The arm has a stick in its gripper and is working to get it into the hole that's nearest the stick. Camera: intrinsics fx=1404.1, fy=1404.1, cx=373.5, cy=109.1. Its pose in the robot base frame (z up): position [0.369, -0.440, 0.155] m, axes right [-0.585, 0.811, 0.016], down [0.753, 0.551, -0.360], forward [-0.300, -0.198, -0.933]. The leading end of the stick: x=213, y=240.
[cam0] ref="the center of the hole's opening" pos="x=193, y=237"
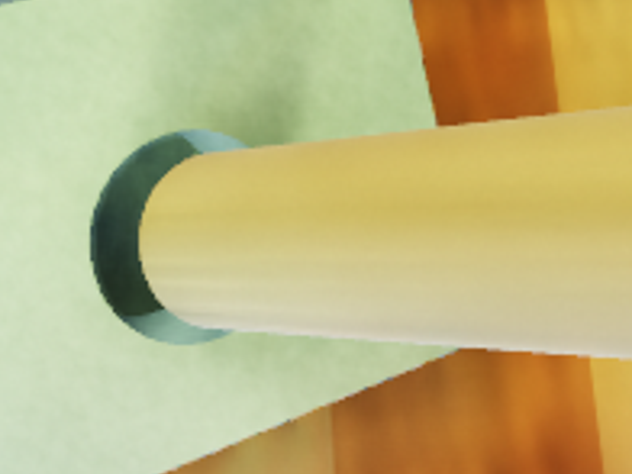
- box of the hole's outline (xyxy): [89, 130, 289, 344]
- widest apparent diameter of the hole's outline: 217 px
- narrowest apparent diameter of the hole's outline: 198 px
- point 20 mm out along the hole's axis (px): x=293, y=267
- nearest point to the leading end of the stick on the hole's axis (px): x=209, y=242

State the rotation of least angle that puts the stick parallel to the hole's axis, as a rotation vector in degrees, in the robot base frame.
[3, 9, -6]

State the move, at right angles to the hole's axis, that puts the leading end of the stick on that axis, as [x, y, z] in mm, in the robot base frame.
[0.4, -0.2, 0.1]

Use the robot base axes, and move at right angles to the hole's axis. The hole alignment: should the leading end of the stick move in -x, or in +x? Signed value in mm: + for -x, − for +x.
-0.4

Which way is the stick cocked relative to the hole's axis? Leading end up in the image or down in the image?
down

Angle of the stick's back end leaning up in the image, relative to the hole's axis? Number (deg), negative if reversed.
9

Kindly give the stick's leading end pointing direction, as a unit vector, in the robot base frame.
[0.18, -0.62, -0.76]

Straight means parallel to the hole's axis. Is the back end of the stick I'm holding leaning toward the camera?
No.

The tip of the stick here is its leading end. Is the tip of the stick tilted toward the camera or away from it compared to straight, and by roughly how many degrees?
Toward the camera, 7°
